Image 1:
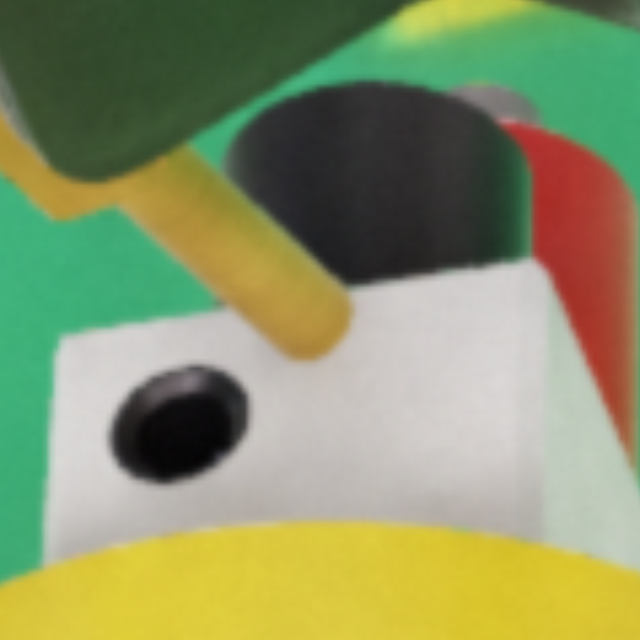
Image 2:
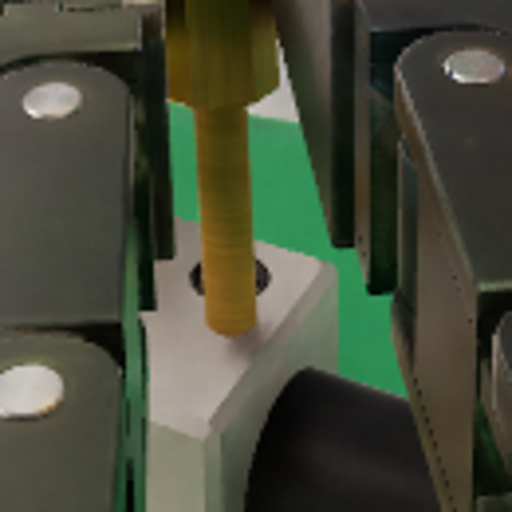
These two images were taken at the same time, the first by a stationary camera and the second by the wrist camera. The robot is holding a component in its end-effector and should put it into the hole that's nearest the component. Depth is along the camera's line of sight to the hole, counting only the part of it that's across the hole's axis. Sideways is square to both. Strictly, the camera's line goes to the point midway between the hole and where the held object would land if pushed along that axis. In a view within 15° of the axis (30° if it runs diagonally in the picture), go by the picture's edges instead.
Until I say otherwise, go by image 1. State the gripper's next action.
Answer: Swing the component's upper end 15° right and 3° farther from the camera, pivoting on its bottom. Shift the component 9.1 mm left and 1.1 mm closer to the camera. Then slide it straight in.
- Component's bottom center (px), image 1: (319, 327)
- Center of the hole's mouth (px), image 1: (179, 424)
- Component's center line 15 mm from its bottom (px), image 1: (181, 200)
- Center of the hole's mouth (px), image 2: (230, 277)
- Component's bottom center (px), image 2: (232, 329)
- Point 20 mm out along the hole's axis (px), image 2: (225, 103)
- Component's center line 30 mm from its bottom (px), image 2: (215, 19)
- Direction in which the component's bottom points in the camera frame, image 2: [0.05, 0.99, 0.12]
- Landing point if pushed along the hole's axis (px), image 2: (232, 338)
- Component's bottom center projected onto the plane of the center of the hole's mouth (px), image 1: (325, 338)

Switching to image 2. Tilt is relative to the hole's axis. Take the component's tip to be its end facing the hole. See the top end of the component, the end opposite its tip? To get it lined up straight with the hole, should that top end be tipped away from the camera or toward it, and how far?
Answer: Toward the camera, 15 degrees.

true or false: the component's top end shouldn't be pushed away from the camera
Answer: true
